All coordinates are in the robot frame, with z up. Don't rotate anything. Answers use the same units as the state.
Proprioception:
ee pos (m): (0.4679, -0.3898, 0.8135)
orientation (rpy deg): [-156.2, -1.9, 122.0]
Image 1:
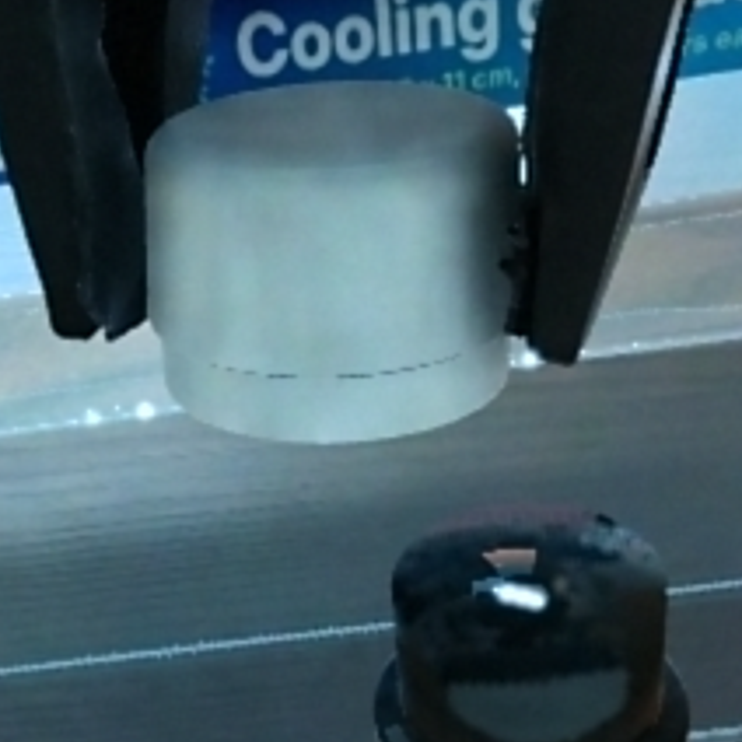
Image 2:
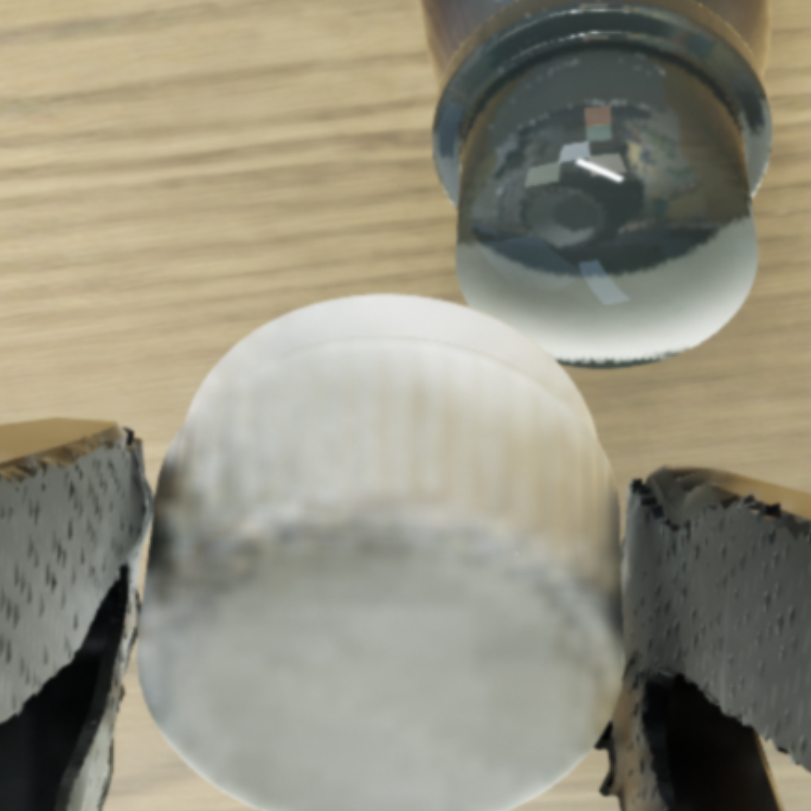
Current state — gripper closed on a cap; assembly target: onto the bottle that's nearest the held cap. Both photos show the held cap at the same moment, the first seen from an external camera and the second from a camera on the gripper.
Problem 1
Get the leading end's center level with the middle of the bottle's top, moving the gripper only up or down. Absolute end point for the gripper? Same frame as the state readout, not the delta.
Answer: (0.4679, -0.3898, 0.7915)

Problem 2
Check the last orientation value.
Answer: [-156.2, -1.9, 122.0]

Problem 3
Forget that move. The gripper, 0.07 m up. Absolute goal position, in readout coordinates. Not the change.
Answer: (0.4679, -0.3898, 0.8835)
